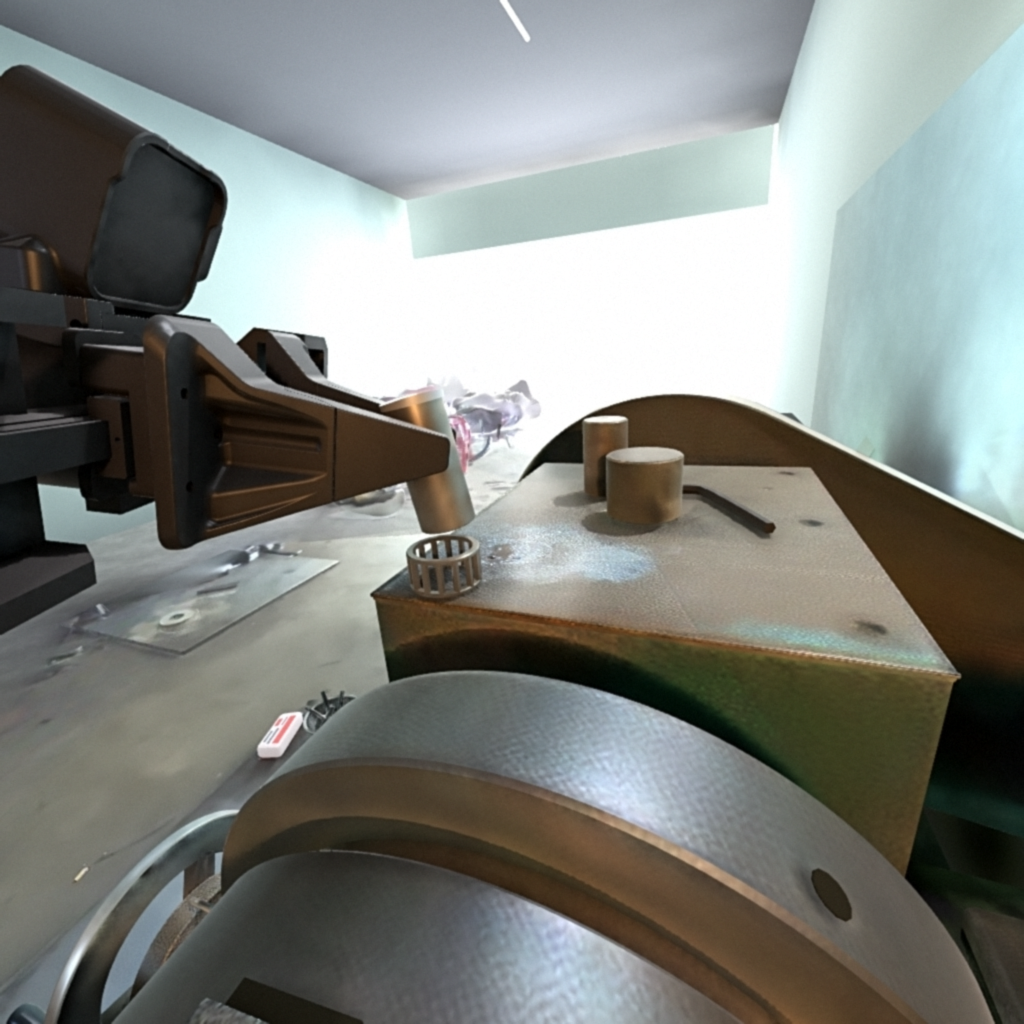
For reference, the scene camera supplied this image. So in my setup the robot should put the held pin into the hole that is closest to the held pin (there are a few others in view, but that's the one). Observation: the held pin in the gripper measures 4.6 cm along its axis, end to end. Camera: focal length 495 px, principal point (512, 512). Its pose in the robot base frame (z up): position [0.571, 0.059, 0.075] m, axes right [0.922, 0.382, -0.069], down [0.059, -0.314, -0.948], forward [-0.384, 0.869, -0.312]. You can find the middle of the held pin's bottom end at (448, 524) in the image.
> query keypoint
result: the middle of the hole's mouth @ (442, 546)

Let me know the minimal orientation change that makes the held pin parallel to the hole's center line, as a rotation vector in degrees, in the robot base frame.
[-3, 10, 0]
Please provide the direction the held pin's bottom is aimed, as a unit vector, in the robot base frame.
[0.17, 0.05, -0.99]
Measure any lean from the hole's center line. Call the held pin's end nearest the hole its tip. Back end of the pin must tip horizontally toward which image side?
Right
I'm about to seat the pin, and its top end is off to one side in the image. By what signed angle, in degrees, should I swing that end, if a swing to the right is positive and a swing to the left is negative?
10°
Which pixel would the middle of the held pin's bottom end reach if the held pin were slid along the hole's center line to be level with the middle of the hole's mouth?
(450, 535)
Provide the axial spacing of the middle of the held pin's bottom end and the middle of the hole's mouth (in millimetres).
5
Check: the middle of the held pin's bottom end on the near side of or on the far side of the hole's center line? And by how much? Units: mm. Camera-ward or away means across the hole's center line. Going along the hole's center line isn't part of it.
10 mm to the far side
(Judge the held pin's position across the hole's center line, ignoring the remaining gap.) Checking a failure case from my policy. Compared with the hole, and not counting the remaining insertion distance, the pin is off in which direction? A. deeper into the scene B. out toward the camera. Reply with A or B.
A
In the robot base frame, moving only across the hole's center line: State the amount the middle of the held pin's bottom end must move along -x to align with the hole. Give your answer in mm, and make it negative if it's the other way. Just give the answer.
-3
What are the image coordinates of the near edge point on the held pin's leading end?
(449, 532)
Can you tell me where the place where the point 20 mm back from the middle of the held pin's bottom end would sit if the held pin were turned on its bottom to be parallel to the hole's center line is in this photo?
(442, 469)
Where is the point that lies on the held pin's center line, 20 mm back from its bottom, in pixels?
(432, 470)
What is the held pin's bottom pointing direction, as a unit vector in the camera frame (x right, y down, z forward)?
[0.24, 0.93, 0.28]
